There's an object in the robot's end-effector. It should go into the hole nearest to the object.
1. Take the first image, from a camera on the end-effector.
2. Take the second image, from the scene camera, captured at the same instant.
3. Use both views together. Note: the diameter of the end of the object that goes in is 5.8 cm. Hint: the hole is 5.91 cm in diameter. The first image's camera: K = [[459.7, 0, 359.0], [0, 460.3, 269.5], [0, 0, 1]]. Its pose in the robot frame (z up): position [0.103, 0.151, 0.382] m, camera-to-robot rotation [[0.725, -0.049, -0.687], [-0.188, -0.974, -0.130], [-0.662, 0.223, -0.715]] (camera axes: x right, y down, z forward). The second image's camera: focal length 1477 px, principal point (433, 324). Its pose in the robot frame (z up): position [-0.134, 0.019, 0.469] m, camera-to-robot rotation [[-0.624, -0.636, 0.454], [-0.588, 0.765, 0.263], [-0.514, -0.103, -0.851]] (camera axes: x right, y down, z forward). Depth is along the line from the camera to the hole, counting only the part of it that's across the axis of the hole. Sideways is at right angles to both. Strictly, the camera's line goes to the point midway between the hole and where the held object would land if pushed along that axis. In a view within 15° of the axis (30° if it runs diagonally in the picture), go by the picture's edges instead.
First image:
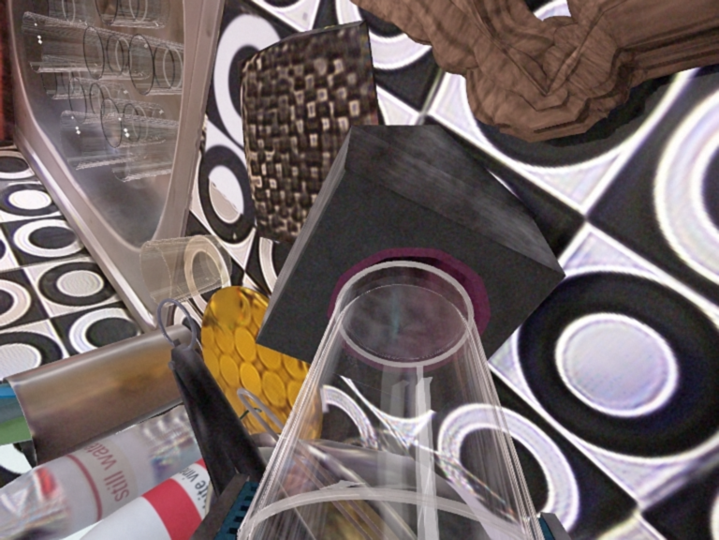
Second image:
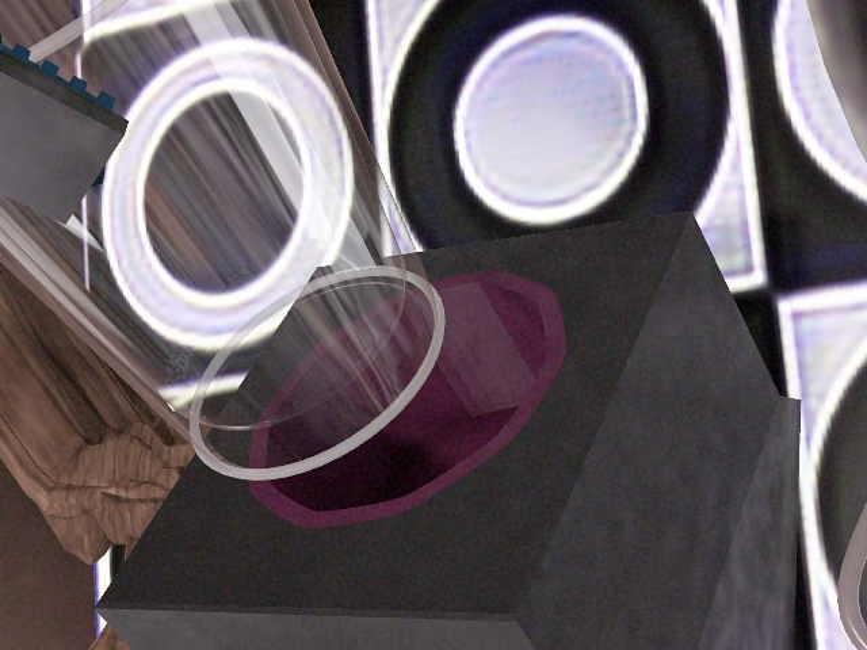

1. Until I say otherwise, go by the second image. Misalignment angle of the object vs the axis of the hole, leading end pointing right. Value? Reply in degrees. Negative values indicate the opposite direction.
0
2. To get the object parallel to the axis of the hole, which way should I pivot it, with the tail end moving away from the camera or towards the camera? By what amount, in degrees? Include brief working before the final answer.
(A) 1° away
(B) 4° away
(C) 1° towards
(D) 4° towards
Leading end at (317, 371)
50 mm back along its center line: (170, 160)
If it were straight, that would be at (165, 153)
The difference has a component of 8.2 px towards the camera
At about 2.14 px/mm, that's 8.2 / 2.14 = 3.8 mm
Its tail end leans asin(3.8 / 50) = 4° that way, so its leading end points away from the camera
=> B
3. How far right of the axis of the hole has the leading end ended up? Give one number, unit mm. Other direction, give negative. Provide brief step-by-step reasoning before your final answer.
Leading end at (317, 371), hole at (402, 390)
Gap along the axis ≈ 13.2 mm
Pushed straight in, it lands at (352, 421)
Its miss has a component of 58.7 px left
Scale that way ≈ 5.4 px/mm
Offset = 58.7 / 5.4 = 10.9 mm
=> -10.9
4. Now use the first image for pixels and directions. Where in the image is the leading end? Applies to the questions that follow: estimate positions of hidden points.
(403, 316)
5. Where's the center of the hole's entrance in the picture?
(408, 315)
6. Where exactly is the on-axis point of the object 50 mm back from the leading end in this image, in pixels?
(397, 430)
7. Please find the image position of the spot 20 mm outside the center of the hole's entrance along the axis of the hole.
(410, 349)
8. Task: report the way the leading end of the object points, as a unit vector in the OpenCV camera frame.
[0.11, -0.58, 0.81]
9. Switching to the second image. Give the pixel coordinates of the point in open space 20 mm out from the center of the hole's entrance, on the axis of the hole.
(349, 311)
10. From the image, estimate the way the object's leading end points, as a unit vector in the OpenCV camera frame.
[0.43, 0.70, 0.58]
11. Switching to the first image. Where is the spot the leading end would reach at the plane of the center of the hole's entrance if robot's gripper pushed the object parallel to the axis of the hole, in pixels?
(401, 295)
